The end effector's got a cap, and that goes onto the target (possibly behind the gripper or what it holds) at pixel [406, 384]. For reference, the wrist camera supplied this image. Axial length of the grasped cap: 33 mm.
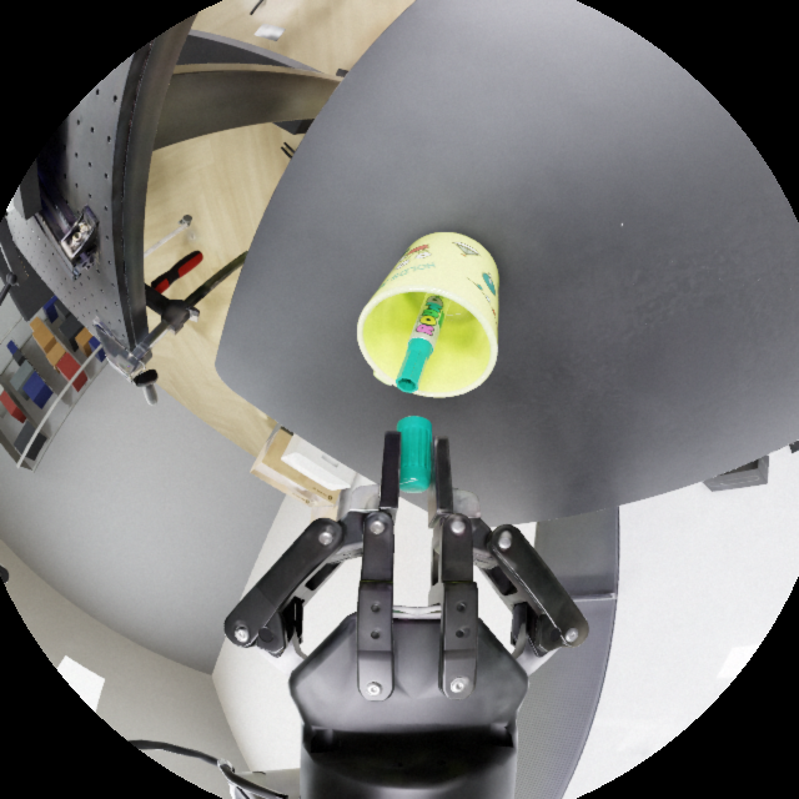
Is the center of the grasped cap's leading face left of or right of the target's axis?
right
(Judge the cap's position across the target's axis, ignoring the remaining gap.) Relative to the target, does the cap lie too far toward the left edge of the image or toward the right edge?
It lies too far toward the right edge.
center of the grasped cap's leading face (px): (414, 426)
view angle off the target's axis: 50°
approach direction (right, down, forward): [0.28, -0.75, 0.60]
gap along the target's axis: 23.1 mm
